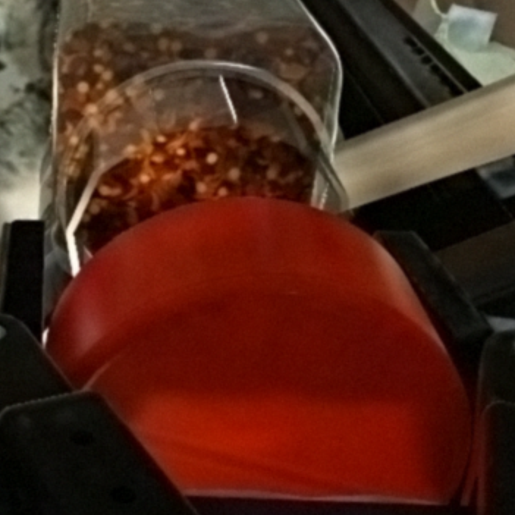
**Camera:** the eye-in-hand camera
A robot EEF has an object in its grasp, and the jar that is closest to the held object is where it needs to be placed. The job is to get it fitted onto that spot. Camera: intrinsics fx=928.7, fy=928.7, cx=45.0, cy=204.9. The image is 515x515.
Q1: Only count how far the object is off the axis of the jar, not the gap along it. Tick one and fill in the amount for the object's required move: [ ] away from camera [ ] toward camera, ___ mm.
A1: Toward camera, 2.9 mm

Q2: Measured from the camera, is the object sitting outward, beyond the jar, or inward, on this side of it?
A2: Outward

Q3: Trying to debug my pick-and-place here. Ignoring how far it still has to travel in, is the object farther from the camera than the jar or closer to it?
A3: Farther

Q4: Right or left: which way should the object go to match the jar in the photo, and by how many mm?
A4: Right, 0.6 mm

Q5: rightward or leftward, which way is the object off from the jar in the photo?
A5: leftward
